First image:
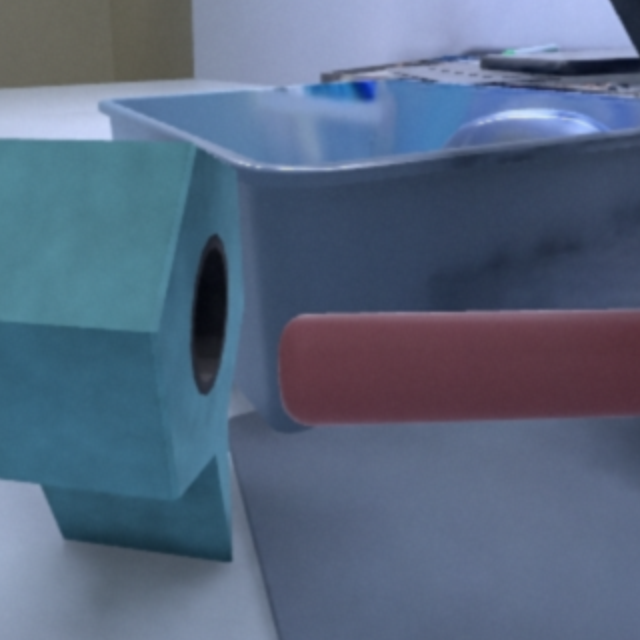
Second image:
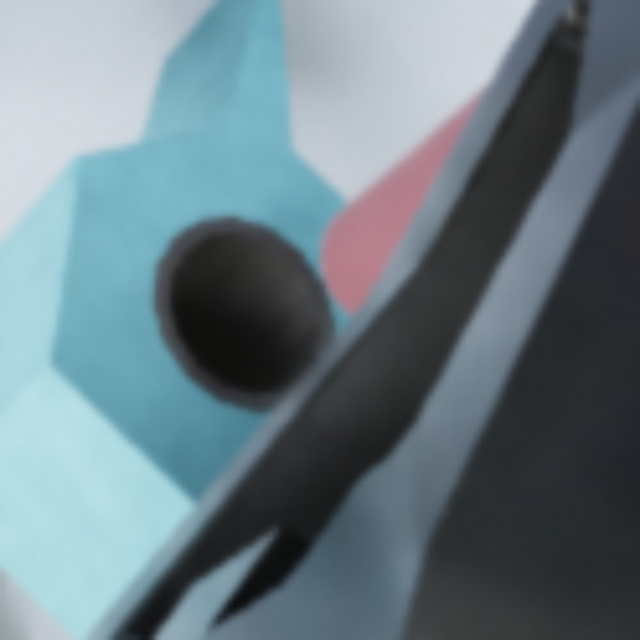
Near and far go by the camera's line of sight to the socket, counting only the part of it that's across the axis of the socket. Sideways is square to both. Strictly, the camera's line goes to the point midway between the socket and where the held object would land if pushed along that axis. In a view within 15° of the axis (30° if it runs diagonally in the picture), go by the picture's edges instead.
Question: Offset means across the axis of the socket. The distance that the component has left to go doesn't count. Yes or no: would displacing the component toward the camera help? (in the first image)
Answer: No
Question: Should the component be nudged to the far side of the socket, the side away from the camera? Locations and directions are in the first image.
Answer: Yes
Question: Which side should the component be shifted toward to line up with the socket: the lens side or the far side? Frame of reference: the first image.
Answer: the far side
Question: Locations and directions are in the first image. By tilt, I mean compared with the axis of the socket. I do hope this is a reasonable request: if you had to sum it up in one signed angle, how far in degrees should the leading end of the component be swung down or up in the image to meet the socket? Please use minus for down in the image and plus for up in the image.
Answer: +5.6°
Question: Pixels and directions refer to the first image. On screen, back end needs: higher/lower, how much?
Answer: Lower, 5.6°
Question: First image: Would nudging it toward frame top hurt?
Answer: No
